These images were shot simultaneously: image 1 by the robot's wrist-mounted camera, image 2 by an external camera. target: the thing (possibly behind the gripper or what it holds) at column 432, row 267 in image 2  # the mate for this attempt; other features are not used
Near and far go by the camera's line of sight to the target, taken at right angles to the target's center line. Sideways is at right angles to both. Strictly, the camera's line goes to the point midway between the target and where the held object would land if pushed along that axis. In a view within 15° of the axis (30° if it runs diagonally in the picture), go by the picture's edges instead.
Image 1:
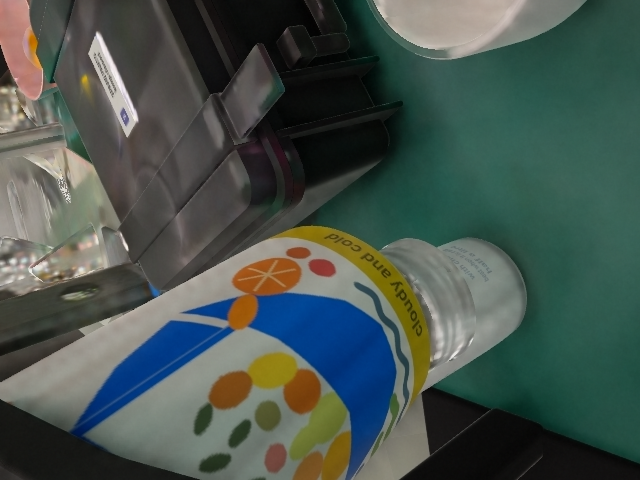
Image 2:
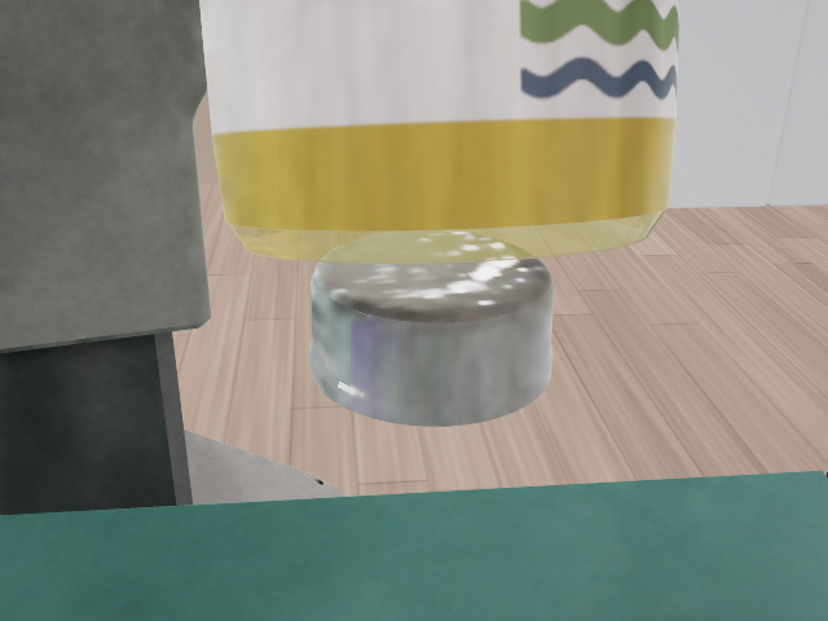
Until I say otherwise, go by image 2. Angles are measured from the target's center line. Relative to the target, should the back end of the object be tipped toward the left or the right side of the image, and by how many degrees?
Toward the right side, 3 degrees
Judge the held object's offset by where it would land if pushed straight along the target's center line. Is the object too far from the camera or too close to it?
Too close to the camera, by 10.0 mm.
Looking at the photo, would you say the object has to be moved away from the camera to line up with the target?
Yes
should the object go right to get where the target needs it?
no
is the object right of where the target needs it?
yes
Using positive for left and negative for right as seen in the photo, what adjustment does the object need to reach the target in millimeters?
+1.9 mm
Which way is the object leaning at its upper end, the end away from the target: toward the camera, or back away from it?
Back away from it
